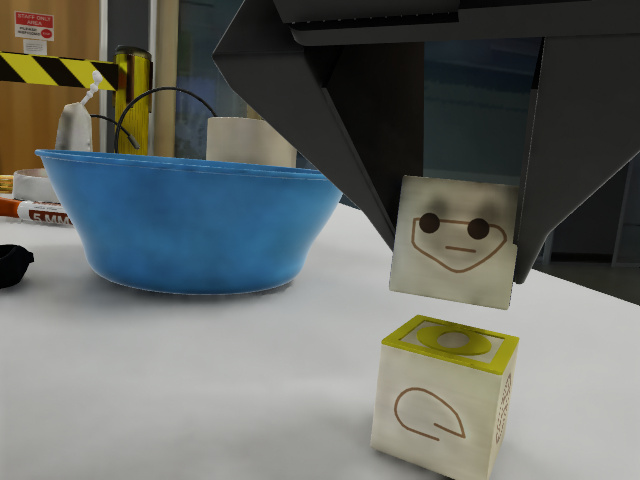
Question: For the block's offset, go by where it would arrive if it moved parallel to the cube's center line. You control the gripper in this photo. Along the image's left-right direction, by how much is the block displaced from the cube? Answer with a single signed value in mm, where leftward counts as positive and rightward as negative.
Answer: +2.3 mm

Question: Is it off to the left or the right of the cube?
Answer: left

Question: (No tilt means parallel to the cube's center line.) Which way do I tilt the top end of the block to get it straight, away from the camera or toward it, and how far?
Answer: Toward the camera, 3.7 degrees

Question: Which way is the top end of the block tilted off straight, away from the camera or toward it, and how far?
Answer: Away from the camera, 3.7 degrees

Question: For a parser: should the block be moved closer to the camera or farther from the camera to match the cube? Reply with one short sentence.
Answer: It should be moved closer to the camera.

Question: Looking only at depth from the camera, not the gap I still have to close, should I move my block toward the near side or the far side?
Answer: Toward the near side.

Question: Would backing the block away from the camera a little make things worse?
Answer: Yes
